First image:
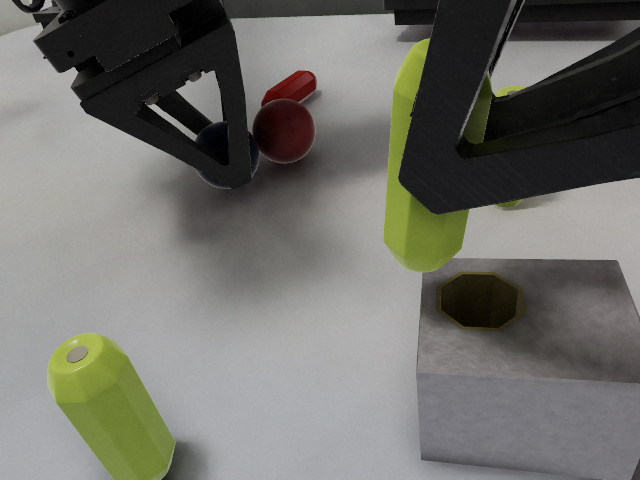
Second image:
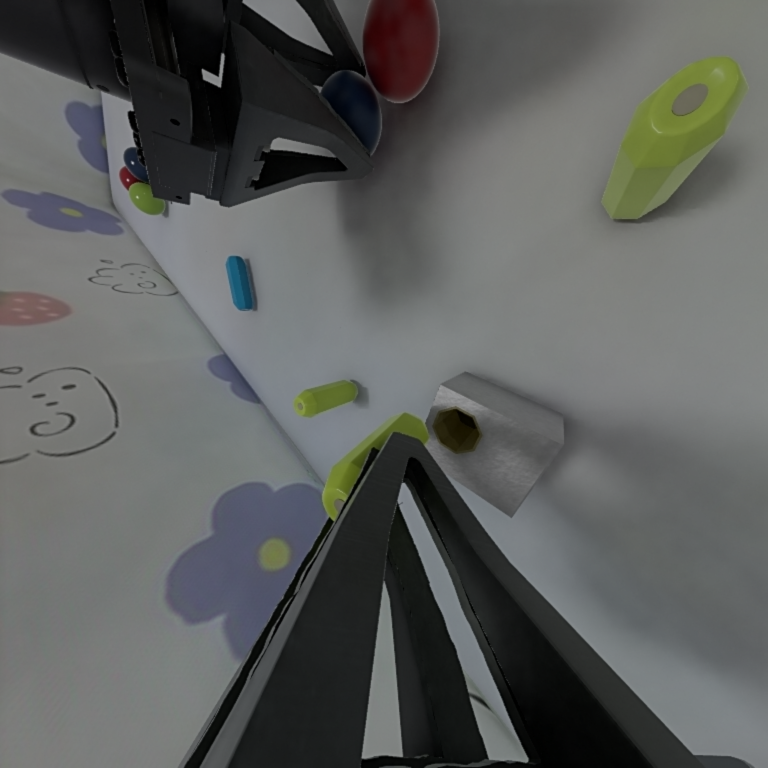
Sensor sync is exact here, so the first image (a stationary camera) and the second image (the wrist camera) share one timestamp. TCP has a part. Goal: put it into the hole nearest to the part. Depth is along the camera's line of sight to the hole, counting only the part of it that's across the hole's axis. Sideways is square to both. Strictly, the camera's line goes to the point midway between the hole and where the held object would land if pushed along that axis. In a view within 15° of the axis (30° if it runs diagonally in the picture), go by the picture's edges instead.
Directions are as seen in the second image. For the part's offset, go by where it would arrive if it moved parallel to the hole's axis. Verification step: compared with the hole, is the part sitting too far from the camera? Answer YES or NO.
YES

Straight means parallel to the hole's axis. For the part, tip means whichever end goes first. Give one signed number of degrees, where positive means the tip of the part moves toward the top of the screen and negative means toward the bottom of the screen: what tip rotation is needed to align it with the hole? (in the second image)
-8

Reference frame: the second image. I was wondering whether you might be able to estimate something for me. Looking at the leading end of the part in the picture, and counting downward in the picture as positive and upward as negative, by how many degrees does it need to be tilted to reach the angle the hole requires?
+8°

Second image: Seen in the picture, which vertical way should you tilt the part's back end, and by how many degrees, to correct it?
Up, 8°

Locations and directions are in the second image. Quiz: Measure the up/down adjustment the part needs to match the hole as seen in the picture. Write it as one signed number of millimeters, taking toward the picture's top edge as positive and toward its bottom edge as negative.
-13 mm
